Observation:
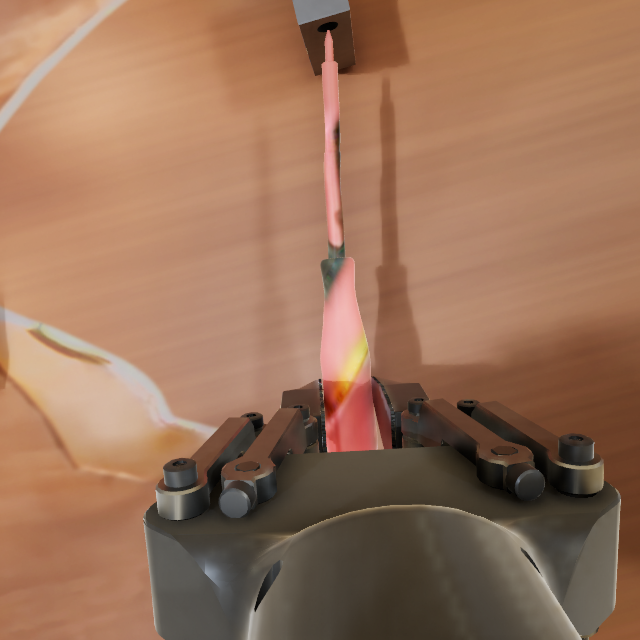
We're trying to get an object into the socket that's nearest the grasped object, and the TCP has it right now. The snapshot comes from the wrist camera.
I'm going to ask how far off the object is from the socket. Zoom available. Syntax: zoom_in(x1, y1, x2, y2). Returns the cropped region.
zoom_in(270, 0, 380, 110)
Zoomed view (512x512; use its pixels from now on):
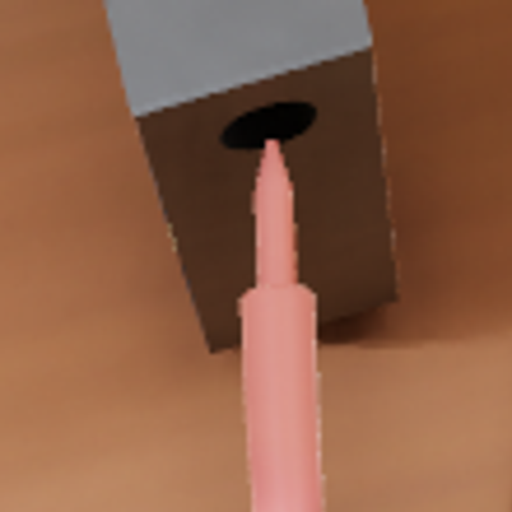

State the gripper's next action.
Swing the object's rear end 10° right, pivoting on its leading end. Shift the object 3.5 mm away from the camera. Then slide it straight in.
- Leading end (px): x=271, y=140
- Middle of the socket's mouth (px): x=268, y=126
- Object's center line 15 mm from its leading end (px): x=282, y=336
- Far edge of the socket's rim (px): x=273, y=146
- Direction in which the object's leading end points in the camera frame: [-0.06, -1.00, -0.06]
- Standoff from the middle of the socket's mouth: 2.6 mm
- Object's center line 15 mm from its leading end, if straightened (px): x=316, y=331
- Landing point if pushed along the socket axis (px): x=263, y=108
